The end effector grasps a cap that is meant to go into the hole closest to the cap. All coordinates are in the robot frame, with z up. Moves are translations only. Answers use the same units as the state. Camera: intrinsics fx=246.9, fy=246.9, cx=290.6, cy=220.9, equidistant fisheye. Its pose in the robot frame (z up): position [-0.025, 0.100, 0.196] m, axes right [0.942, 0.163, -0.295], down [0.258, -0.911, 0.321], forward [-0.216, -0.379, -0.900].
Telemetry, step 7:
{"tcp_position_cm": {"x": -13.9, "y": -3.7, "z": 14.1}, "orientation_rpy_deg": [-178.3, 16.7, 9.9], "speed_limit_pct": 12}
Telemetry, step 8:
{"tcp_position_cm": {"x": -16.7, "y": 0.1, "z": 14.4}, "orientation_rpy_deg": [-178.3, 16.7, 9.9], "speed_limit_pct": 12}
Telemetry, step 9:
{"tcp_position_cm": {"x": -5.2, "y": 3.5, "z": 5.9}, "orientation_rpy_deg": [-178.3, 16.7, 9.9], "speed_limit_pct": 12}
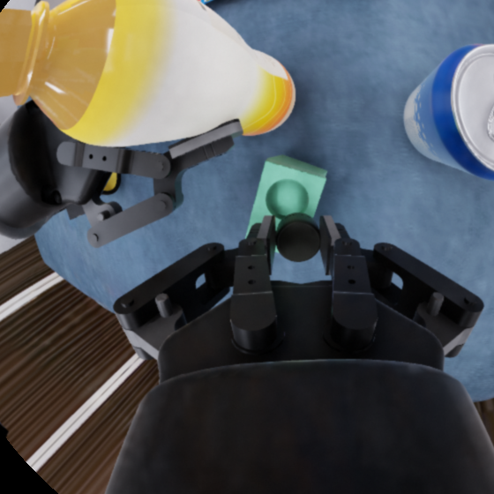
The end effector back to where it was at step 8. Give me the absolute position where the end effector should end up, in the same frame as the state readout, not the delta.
{"x": -16.7, "y": 0.1, "z": 14.4}
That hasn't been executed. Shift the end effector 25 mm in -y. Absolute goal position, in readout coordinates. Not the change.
{"x": -5.2, "y": 1.0, "z": 5.9}
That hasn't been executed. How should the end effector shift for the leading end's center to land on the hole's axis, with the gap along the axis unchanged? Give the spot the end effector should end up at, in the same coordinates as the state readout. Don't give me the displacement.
{"x": -6.2, "y": 5.2, "z": 6.2}
